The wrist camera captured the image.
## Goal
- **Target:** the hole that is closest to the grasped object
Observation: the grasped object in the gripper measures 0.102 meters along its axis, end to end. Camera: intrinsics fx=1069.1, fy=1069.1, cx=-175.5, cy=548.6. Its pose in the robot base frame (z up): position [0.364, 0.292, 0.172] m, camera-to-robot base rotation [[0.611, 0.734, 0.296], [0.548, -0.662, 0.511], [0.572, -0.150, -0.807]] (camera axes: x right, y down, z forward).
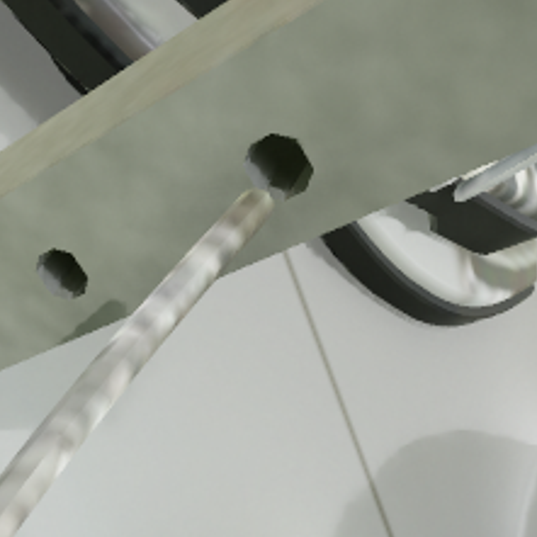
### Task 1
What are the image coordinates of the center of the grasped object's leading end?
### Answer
(256, 203)
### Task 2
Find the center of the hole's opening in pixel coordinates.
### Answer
(277, 167)
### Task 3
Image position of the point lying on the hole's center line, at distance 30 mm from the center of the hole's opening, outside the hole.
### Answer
(178, 316)
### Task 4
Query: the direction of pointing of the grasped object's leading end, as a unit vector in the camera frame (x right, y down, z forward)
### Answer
[0.56, -0.67, 0.49]
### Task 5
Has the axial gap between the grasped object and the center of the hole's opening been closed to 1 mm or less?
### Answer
No
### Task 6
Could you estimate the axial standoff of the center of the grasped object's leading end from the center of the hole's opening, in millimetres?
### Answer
13.2 mm
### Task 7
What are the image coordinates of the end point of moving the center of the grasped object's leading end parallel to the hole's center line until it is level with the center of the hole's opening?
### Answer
(297, 143)
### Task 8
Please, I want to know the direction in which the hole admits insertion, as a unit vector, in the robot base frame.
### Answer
[-0.01, 1.00, 0.00]
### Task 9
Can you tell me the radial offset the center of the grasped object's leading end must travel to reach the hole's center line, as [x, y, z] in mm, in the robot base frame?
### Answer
[1.6, 0.0, -3.2]
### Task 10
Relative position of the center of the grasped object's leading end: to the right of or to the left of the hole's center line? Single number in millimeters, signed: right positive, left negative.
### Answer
0.3
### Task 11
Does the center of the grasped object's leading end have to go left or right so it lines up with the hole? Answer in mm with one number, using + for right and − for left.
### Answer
-0.3
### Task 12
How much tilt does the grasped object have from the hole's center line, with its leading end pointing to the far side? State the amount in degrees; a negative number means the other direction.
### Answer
-0.9
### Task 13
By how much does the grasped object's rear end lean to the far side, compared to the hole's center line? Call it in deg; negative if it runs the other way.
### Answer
0.9
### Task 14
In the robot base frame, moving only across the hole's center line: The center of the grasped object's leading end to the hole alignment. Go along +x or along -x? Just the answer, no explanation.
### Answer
+x
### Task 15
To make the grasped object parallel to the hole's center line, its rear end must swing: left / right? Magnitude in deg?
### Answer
Right, 1.1°
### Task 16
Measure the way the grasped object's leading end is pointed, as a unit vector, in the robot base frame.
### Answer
[0.00, 1.00, 0.02]
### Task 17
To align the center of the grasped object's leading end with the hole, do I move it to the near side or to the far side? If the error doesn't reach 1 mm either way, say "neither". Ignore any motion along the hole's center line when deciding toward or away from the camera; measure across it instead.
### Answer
Far side
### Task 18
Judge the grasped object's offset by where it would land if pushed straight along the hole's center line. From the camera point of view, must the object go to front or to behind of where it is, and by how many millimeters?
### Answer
To behind, 3.6 mm
